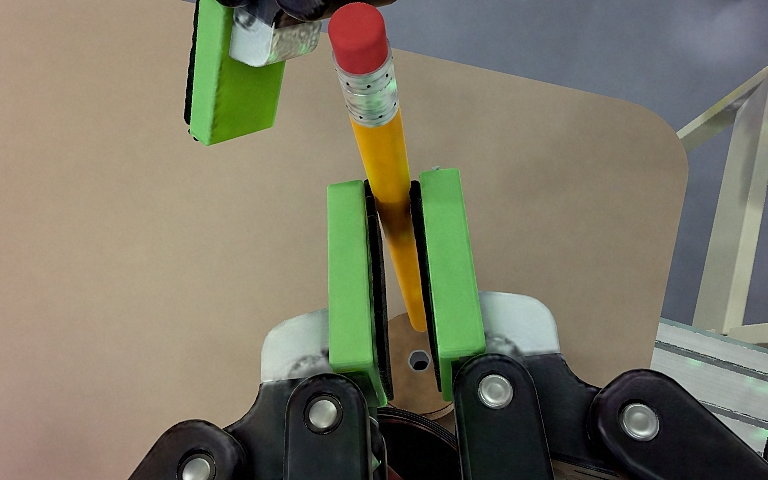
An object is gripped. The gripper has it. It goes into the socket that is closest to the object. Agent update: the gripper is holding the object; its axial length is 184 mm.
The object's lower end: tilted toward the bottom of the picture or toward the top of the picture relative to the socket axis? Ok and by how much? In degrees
0 degrees

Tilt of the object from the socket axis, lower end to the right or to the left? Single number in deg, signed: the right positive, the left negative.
0

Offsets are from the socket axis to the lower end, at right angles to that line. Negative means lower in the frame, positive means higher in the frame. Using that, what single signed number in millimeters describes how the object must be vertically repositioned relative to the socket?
-10.5 mm

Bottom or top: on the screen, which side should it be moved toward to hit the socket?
bottom

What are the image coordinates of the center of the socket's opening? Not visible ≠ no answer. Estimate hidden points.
(419, 360)

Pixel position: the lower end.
(422, 331)

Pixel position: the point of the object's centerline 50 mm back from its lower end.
(416, 302)

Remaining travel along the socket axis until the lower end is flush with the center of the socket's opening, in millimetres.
Hard to tell when looking along the axis: probably 0 to 19 mm. A look from the side would settle it.

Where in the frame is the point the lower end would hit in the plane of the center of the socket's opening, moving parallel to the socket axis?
(423, 335)
